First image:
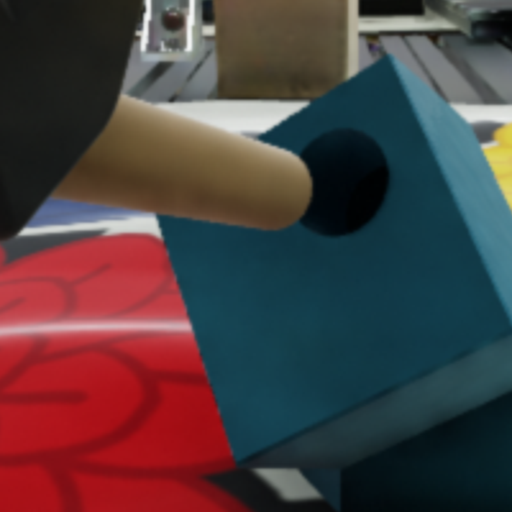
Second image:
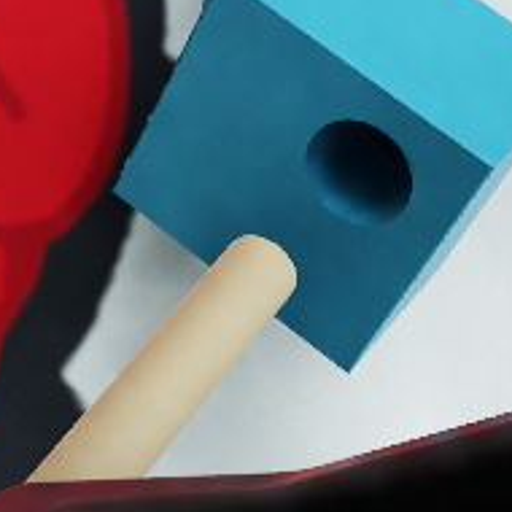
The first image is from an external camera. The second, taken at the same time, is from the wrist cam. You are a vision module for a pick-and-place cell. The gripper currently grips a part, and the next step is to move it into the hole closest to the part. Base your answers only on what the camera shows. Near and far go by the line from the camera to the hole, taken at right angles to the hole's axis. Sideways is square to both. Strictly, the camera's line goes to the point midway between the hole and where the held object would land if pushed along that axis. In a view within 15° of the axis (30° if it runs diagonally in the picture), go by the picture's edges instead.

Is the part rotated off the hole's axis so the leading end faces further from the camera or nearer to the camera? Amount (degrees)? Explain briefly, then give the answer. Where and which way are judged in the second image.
If it were straight, the part would be seen about 41° from end-on
It's seen about 51° from end-on
Its back end leans 51 - 41 = 10° further from the camera, so its leading end points nearer to the camera
Answer: nearer, 10°
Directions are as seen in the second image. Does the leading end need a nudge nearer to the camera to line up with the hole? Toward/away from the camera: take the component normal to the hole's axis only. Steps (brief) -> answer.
The second image: leading end at [265, 263], hole at [357, 173]
The first image: leading end at [276, 190], hole at [337, 182]
Let g be the gap along the axis, d the offset away from the second image's camera, and s the offset downward in the second image
s ≈ 0.1 mm
In the second image it looks 13.0 mm out along the axis: 0.59 g + 0.81 d = 13.0
In the first image it looks 4.7 mm out along the axis: 0.51 g - 0.6 d - 0.61 s = 4.7
Solving: g = 15.2 mm, d = 5.0 mm
Answer: yes
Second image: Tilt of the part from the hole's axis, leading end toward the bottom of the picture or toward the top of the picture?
up
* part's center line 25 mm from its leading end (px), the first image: [145, 158]
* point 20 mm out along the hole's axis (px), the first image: [241, 129]
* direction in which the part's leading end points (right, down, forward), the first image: [0.38, 0.03, 0.92]
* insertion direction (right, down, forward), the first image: [0.49, 0.19, 0.85]
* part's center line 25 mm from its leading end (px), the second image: [129, 426]
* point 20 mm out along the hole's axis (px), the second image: [269, 258]
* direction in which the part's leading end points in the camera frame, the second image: [0.56, -0.56, 0.61]
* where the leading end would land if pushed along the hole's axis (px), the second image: [331, 199]
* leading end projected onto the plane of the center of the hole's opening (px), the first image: [346, 223]
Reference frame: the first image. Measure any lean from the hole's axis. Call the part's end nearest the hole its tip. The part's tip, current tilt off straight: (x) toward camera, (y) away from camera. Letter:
y
